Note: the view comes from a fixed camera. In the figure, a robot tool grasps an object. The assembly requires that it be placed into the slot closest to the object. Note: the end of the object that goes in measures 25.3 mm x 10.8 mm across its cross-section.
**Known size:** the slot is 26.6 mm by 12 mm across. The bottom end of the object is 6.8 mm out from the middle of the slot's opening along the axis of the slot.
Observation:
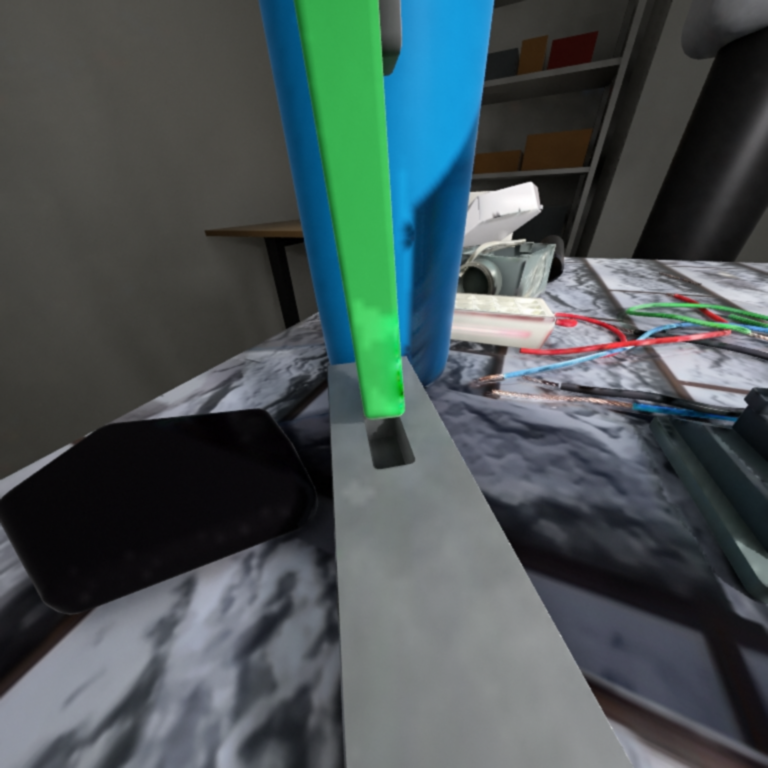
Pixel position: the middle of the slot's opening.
[386, 433]
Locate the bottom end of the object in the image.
[384, 409]
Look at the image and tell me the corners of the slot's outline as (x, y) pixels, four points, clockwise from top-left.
[362, 410], [395, 405], [416, 462], [374, 470]
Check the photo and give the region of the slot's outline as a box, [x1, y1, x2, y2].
[362, 405, 416, 470]
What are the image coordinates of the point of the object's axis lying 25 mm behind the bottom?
[375, 334]
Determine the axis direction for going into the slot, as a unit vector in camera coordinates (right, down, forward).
[0.03, 0.83, 0.55]
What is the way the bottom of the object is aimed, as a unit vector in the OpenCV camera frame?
[0.09, 0.82, 0.56]
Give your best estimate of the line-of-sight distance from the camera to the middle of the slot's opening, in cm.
9.0 cm
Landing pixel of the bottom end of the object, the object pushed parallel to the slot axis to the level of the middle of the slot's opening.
[384, 425]
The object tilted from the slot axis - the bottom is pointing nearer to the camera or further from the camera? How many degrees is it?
1 degree further
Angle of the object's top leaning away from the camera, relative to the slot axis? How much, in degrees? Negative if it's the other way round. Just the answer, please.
-1
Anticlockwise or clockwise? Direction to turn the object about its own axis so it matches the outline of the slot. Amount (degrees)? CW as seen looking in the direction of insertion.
6 degrees anticlockwise
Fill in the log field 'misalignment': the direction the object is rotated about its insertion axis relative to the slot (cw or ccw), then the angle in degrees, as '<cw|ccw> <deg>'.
cw 6
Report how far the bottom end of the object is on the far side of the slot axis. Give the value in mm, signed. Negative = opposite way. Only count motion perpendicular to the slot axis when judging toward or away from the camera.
3.8
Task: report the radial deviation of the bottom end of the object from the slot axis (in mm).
3.8
